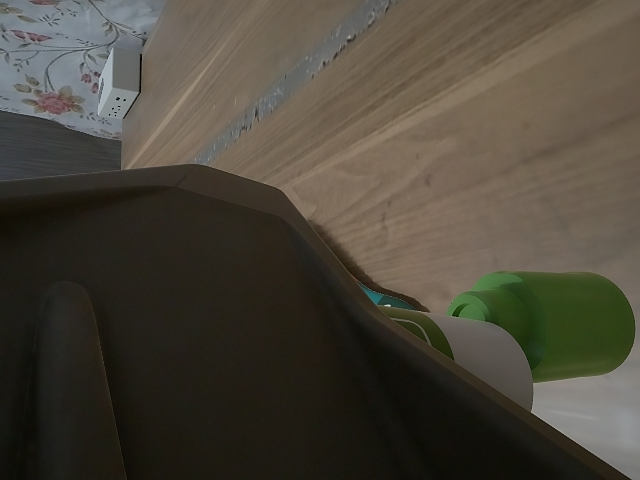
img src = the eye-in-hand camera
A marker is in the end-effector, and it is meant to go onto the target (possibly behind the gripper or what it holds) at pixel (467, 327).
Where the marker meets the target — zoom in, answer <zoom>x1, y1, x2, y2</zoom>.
<zoom>320, 160, 640, 480</zoom>
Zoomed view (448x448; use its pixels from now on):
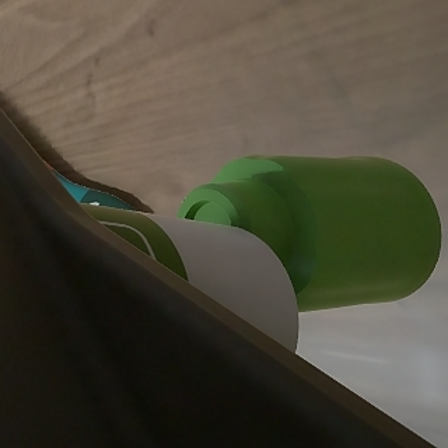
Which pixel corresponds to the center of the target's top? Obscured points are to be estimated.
(207, 235)
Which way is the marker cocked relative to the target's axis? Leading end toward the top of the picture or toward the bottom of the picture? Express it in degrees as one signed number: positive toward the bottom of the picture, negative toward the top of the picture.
6
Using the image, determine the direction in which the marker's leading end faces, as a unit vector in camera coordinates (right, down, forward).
[0.82, 0.18, 0.54]
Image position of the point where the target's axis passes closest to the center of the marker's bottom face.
(193, 235)
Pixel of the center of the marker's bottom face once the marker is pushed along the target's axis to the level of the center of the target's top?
(237, 314)
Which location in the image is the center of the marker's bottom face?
(223, 315)
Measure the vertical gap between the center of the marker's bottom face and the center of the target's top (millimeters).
2 mm
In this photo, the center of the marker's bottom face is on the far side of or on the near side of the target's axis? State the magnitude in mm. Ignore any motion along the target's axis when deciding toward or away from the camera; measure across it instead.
near side, 3 mm
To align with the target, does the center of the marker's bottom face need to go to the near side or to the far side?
far side
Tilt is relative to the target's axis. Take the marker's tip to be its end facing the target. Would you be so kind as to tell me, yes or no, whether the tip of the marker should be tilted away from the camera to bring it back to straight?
No
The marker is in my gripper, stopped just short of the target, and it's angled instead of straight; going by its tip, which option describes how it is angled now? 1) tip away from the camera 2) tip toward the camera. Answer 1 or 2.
1
